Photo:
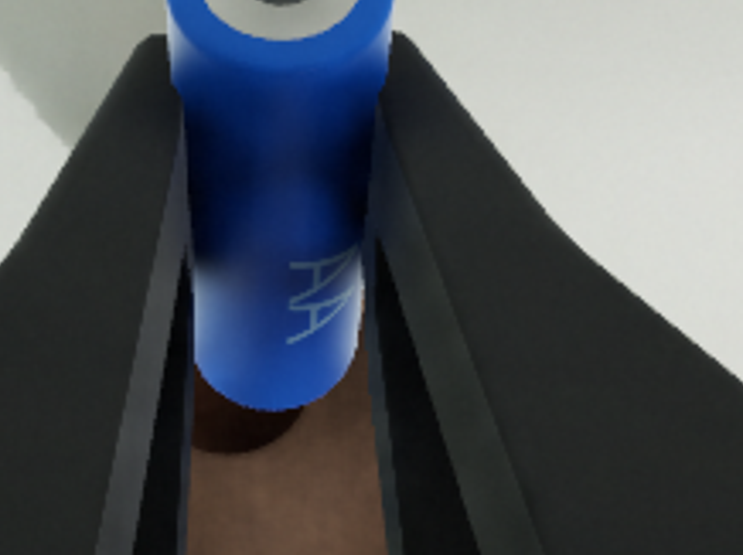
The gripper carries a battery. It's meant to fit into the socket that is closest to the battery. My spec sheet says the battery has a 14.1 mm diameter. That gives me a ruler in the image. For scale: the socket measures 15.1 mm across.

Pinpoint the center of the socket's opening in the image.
(229, 375)

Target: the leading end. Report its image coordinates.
(273, 337)

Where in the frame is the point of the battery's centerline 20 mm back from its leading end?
(276, 218)

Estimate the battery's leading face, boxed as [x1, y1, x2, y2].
[190, 264, 356, 415]

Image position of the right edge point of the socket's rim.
(311, 373)

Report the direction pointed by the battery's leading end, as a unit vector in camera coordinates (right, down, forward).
[-0.06, 0.59, 0.80]

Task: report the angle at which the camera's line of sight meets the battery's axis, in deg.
26

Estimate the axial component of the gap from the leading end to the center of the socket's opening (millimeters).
12.5

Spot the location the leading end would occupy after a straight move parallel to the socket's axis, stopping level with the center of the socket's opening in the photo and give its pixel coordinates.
(272, 395)

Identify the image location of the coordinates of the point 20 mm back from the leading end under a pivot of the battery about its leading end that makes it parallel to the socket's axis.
(275, 225)

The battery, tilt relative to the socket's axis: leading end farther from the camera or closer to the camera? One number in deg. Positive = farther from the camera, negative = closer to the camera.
-2

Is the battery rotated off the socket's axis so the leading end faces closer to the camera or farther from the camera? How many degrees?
2° closer

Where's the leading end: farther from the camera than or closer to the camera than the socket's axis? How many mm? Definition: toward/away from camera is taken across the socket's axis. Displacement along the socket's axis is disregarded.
2.1 mm closer

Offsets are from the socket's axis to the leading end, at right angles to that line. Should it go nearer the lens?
No
